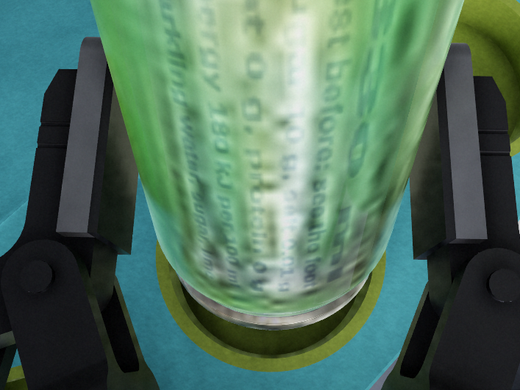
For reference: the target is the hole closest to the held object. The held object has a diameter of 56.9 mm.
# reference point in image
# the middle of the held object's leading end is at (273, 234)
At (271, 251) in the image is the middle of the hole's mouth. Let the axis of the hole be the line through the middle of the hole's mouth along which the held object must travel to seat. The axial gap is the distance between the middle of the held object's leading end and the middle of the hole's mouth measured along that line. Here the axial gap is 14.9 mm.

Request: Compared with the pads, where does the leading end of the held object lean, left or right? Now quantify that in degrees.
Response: 0°
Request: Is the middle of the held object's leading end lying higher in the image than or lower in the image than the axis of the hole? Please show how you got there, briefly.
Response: Leading end at (273, 234), hole at (271, 251)
Gap along the axis ≈ 14.9 mm
Pushed straight in, it lands at (272, 242)
Its miss has a component of 8.5 px up in the image
Scale that way ≈ 3.51 px/mm
Offset = 8.5 / 3.51 = 2.4 mm
Answer: higher
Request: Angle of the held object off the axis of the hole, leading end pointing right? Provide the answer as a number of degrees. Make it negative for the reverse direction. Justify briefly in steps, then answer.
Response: Leading end at (273, 234)
50 mm back along its center line: (275, 87)
If it were straight, that would be at (277, 188)
The difference has a component of 1.6 px left
At about 5.55 px/mm, that's 1.6 / 5.55 = 0.3 mm
Its tail end leans asin(0.3 / 50) = 0° that way
Answer: 0
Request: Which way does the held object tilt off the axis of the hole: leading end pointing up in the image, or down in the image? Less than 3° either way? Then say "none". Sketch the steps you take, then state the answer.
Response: Leading end at (273, 234)
50 mm back along its center line: (275, 87)
If it were straight, that would be at (277, 188)
The difference has a component of 109.6 px up in the image
At about 5.27 px/mm, that's 109.6 / 5.27 = 20.8 mm
Its tail end leans asin(20.8 / 50) = 25° that way, so its leading end points down in the image
Answer: down
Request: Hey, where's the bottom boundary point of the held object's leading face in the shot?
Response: (273, 330)
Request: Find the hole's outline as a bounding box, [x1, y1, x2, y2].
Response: [168, 152, 373, 358]
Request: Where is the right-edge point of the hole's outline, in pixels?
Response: (373, 251)
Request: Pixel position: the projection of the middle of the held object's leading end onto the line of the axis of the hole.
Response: (271, 243)
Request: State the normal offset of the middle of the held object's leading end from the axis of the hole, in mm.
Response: 2.5 mm
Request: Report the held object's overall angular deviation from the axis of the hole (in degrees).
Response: 25°
